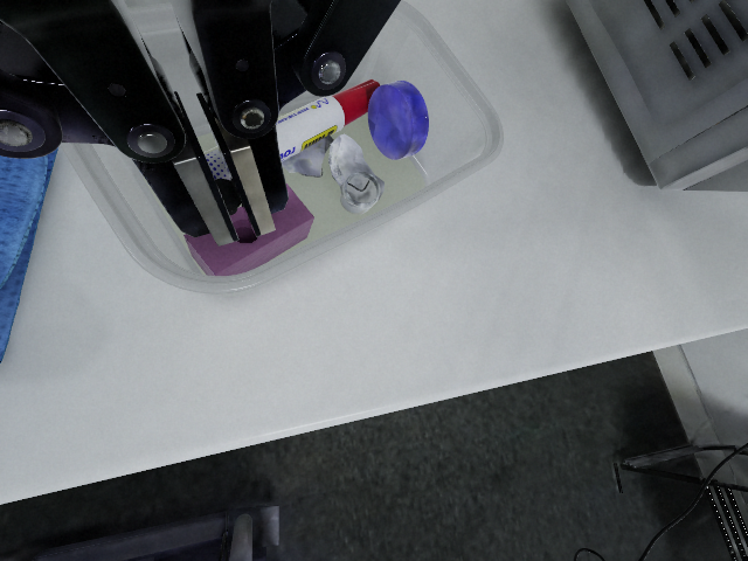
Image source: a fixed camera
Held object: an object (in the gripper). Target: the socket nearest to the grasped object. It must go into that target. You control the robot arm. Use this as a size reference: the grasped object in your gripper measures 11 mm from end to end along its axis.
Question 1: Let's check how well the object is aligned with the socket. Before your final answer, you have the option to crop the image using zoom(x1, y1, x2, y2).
zoom(160, 160, 280, 280)
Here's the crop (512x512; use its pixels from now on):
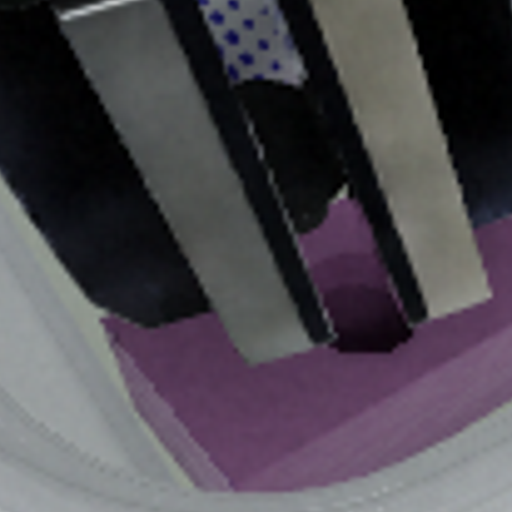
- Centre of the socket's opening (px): (359, 303)
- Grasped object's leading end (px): (291, 207)
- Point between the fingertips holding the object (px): (330, 243)
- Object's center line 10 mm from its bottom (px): (272, 145)
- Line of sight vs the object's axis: 28°
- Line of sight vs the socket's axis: 26°
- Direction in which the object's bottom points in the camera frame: [-0.26, 0.27, 0.93]
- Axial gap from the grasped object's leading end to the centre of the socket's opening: 19.9 mm
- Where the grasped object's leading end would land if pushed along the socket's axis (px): (301, 314)
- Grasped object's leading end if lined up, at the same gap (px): (358, 196)
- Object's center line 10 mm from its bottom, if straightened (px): (284, 140)

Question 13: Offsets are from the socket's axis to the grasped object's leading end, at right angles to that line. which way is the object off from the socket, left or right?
left

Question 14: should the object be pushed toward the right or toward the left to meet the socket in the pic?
toward the right

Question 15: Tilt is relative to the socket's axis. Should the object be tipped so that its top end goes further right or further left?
right

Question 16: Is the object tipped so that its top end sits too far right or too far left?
left
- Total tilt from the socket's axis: 6°
